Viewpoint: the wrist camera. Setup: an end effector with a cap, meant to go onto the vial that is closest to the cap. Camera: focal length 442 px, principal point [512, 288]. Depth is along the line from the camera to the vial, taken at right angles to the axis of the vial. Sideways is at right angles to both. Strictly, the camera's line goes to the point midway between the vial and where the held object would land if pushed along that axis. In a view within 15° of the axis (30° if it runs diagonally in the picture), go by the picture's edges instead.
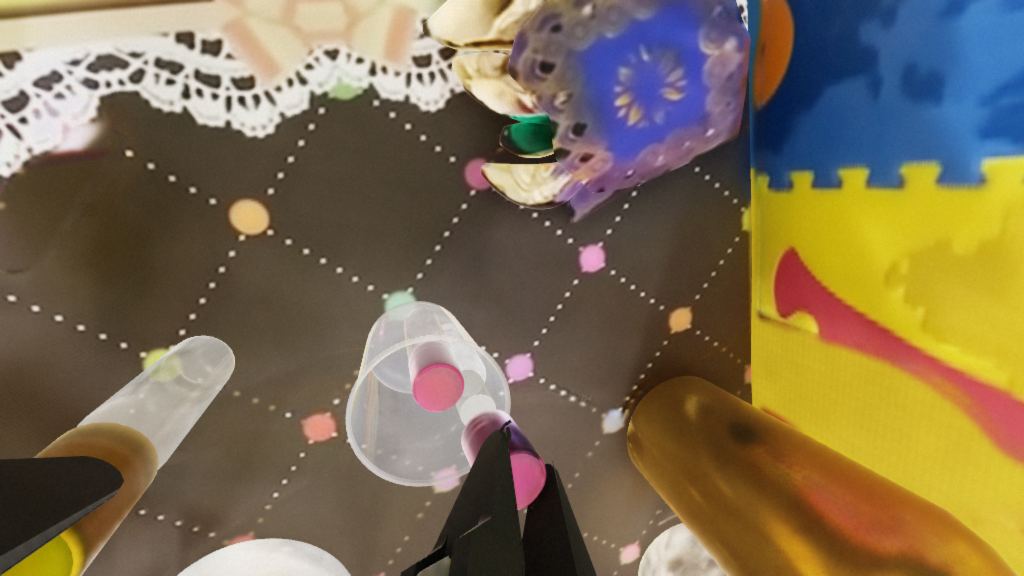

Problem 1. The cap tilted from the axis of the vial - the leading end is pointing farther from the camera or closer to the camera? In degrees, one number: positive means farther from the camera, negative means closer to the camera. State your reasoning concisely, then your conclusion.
If it were straight, the cap would be seen about 34° from end-on
It's seen about 32° from end-on
Its tail end leans 34 - 32 = 2° closer to the camera, so its leading end points farther from the camera
Final answer: 2
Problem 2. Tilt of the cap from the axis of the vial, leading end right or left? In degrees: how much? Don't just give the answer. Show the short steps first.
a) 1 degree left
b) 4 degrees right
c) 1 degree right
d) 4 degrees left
Leading end at [489, 436]
20 mm back along its center line: [511, 473]
If it were straight, that would be at [507, 478]
The difference has a component of 5.4 px right
At about 4.03 px/mm, that's 5.4 / 4.03 = 1.3 mm
Its tail end leans asin(1.3 / 20) = 4° that way, so its leading end points left
Final answer: d
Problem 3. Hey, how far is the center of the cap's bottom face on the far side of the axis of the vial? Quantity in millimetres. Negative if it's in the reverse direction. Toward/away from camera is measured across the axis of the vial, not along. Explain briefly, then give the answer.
Leading end at [489, 436], vial at [478, 411]
Gap along the axis ≈ 18.8 mm
Pushed straight on, it lands at [476, 406]
Its miss has a component of 5.6 px closer to the camera
Scale that way ≈ 2.63 px/mm
Offset = 5.6 / 2.63 = 2.1 mm
Final answer: -2.1
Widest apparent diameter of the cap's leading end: 58 px
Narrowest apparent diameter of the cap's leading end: 49 px
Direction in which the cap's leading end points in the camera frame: [-0.33, -0.16, 0.93]
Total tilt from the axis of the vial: 4 degrees
